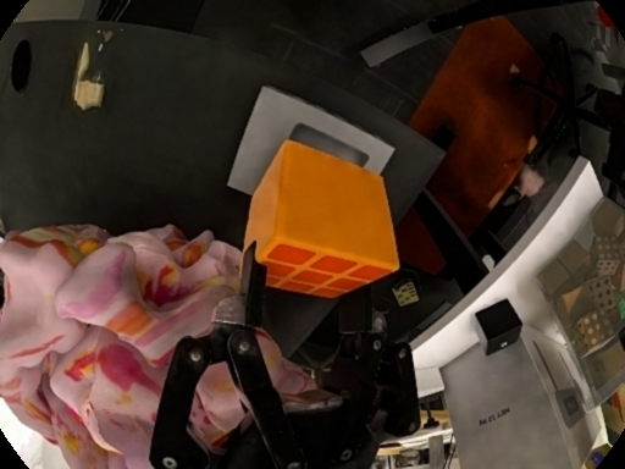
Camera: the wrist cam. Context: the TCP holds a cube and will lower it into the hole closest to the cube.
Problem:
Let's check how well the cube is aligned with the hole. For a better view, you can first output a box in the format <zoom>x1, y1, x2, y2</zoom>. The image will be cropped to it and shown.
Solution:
<zoom>140, 30, 410, 300</zoom>
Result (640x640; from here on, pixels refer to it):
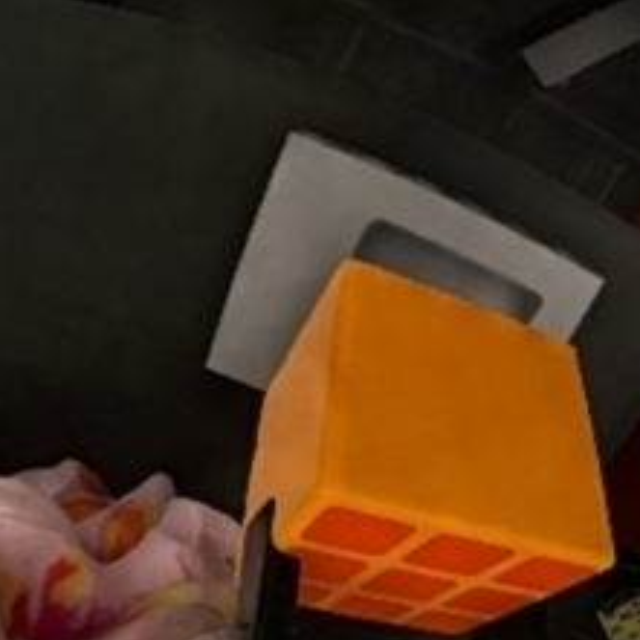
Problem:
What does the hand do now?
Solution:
Tilt the cube's back end 26 degrees closer to the camera, pivoting on its leading end. Move the cube 0.7 mm right and 5.7 mm farther from the camera. Then guide it straight in.
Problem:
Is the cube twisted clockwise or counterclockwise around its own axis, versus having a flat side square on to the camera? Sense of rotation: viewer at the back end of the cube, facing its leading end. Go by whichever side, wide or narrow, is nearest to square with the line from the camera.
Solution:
Clockwise
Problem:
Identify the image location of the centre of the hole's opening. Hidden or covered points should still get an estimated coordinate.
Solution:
(415, 331)
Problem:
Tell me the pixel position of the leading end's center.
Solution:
(409, 367)
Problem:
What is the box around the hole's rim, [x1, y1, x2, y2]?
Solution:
[293, 209, 545, 440]
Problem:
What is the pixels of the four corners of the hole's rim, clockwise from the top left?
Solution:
(360, 209), (545, 296), (461, 440), (293, 368)
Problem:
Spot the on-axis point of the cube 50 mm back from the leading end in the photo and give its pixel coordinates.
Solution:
(395, 558)
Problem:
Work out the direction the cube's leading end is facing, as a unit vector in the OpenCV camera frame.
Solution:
[0.06, -0.86, 0.50]
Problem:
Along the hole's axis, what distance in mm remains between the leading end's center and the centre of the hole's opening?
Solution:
Unclear from this far: probably 28 to 48 mm. A closer look would help.
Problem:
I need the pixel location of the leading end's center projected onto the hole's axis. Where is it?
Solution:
(410, 388)
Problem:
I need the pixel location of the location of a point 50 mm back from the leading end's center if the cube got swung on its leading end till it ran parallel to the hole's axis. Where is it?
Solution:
(399, 479)
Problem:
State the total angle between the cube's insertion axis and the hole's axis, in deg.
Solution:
26 degrees
